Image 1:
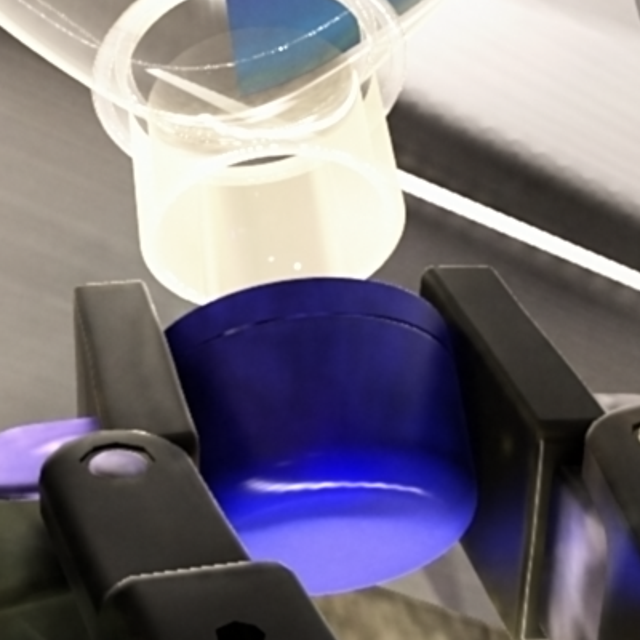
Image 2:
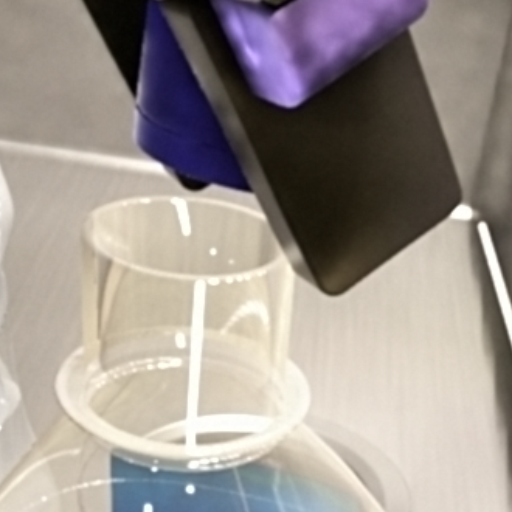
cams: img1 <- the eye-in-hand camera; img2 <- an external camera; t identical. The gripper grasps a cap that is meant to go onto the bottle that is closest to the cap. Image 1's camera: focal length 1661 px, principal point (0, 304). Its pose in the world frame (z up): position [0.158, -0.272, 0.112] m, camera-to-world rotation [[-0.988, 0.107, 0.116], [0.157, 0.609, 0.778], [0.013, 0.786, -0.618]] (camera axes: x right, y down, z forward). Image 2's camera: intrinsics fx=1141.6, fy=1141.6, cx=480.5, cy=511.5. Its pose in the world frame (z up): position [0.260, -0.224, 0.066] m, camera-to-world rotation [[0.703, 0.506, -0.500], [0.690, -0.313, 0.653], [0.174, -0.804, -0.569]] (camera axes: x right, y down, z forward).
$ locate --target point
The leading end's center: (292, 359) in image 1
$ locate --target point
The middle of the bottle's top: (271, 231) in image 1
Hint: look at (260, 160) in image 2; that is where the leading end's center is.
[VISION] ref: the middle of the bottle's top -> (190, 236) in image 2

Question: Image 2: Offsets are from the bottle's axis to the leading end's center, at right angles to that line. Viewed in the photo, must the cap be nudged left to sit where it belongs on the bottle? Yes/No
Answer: Yes

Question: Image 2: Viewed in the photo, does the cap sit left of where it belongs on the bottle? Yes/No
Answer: No

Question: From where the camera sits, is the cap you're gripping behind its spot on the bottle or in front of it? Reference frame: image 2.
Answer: Behind

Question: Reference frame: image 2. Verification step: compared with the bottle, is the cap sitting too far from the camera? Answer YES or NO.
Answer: YES

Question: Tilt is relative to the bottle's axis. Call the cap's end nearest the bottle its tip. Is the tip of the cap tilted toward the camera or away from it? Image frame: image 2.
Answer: toward

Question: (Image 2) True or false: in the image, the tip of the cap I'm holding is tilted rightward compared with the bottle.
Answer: False

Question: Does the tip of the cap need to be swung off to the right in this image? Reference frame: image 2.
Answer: Yes.
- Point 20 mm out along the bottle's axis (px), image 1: (297, 402)
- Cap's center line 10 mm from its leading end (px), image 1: (307, 449)
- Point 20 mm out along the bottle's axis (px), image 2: (196, 66)
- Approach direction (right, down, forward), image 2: [-0.17, 0.80, 0.57]
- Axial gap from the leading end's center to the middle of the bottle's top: 7.9 mm
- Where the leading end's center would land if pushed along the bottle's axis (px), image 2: (256, 221)
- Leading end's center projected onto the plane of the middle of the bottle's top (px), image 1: (283, 295)

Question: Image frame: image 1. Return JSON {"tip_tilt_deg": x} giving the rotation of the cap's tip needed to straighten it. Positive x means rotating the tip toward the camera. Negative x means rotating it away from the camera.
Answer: {"tip_tilt_deg": -6}

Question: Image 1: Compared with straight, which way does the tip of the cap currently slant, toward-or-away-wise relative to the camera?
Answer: Toward the camera
